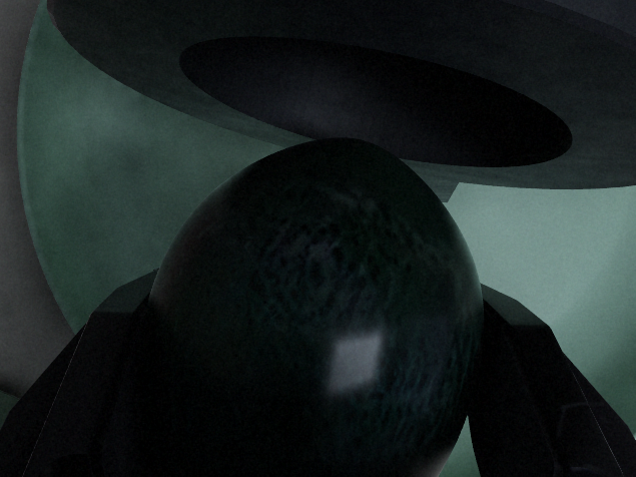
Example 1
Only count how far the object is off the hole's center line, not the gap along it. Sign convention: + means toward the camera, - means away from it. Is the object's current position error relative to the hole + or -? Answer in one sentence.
The error is -.
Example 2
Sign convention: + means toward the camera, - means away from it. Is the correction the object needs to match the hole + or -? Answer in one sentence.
The correction is +.
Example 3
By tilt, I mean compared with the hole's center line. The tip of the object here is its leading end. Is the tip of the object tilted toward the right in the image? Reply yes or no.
yes
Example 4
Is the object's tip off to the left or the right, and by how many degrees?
The right, 2°
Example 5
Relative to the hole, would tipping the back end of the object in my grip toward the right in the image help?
Yes
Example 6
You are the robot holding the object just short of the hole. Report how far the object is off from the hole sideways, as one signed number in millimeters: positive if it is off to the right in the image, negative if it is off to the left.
-0.6 mm
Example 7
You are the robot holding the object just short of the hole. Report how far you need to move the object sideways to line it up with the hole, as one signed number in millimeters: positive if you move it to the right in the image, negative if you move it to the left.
+0.6 mm
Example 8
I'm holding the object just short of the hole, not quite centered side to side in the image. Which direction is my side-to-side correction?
Rightward.
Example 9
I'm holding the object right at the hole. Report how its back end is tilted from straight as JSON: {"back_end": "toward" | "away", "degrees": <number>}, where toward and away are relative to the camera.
{"back_end": "away", "degrees": 11}
